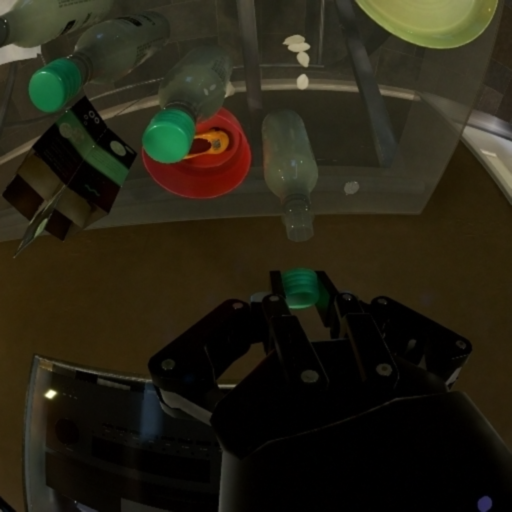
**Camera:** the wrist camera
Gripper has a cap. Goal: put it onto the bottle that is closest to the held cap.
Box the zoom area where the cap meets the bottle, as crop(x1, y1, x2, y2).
crop(230, 190, 370, 330)
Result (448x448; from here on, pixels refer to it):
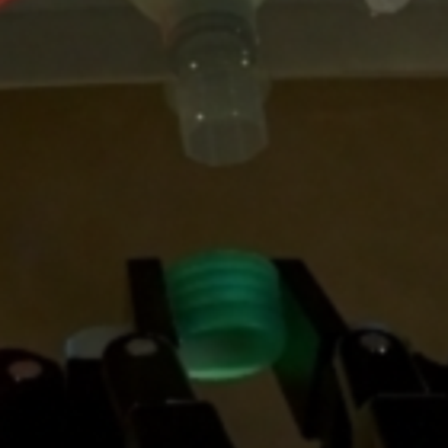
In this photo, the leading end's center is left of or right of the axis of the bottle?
left
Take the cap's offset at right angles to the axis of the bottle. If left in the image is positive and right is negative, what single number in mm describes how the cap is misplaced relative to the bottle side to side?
+5.4 mm
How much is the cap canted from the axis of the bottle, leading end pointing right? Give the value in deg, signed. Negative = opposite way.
-1
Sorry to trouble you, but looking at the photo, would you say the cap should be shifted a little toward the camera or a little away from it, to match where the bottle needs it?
toward
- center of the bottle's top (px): (225, 139)
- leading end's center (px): (216, 281)
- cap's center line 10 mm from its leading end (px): (221, 324)
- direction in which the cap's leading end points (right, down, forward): [-0.01, -0.82, 0.57]
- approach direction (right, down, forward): [-0.01, -0.84, 0.54]
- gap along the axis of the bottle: 34.0 mm
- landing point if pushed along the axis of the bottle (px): (202, 149)
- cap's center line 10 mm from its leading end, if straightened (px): (220, 325)
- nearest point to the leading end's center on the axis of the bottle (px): (242, 273)
